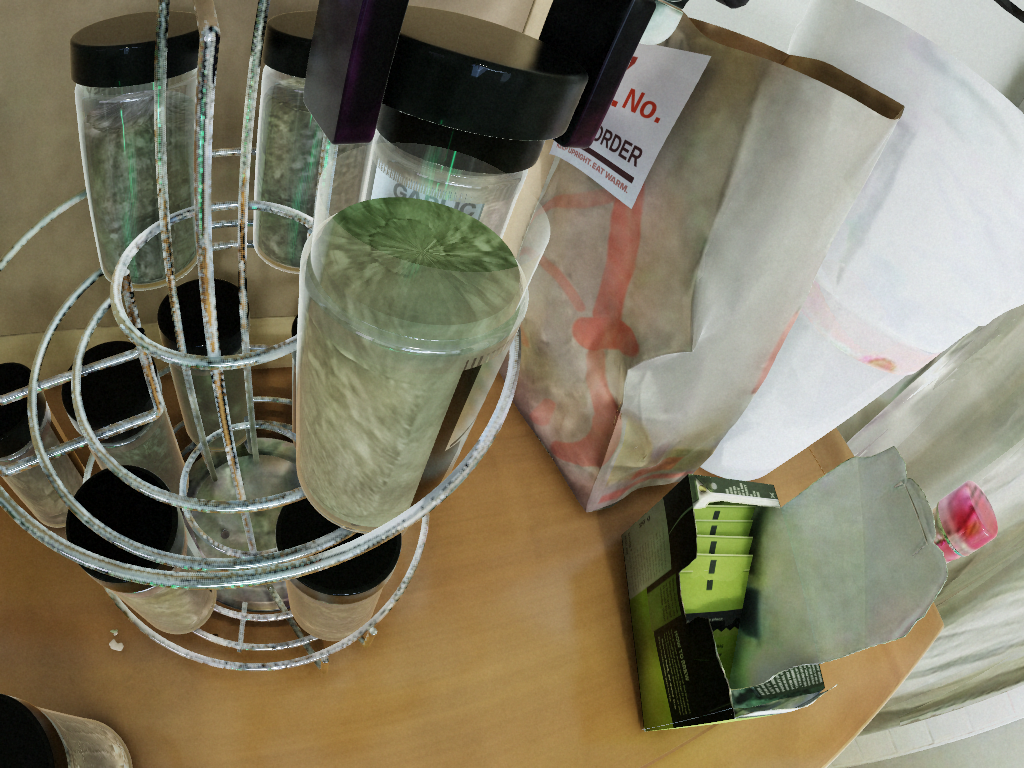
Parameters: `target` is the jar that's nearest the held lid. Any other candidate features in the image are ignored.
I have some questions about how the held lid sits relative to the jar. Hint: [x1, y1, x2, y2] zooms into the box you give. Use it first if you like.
[220, 0, 650, 430]
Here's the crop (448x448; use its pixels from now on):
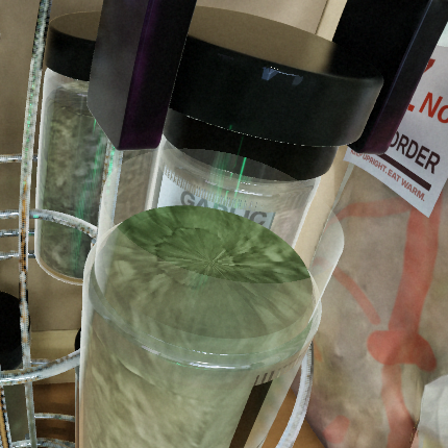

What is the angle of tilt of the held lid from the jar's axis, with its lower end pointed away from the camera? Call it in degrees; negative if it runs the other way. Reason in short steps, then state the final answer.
Lower end at (249, 94)
10 mm back along its center line: (265, 47)
If it were straight, that would be at (264, 47)
The difference has a component of 0.2 px away from the camera
At about 1.12 px/mm, that's 0.2 / 1.12 = 0.2 mm
Its back end leans asin(0.2 / 10) = 1° that way, so its lower end points toward the camera
Final answer: -1

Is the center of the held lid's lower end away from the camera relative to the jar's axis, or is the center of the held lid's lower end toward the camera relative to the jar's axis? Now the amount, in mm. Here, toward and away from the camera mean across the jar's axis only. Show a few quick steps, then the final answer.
Lower end at (249, 94), jar at (210, 262)
Gap along the axis ≈ 22.3 mm
Pushed straight on, it lands at (220, 190)
Its miss has a component of 71.3 px away from the camera
Scale that way ≈ 2.71 px/mm
Offset = 71.3 / 2.71 = 26.3 mm
Final answer: 26.3 mm away

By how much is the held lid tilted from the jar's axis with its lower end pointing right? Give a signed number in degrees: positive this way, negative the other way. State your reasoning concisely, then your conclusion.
Lower end at (249, 94)
10 mm back along its center line: (265, 47)
If it were straight, that would be at (264, 47)
The difference has a component of 0.3 px right
At about 5.46 px/mm, that's 0.3 / 5.46 = 0.1 mm
Its back end leans asin(0.1 / 10) = 1° that way, so its lower end points left
Final answer: -1

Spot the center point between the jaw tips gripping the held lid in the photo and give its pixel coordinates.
(240, 130)

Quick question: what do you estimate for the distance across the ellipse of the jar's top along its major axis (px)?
213

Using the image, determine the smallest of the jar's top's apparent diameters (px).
126

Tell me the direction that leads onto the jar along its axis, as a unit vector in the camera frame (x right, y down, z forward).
[-0.32, 0.62, 0.71]

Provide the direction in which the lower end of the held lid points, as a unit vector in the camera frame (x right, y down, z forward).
[-0.33, 0.63, 0.70]

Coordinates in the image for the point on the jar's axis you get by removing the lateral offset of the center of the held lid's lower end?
(244, 147)

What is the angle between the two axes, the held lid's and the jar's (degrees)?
1
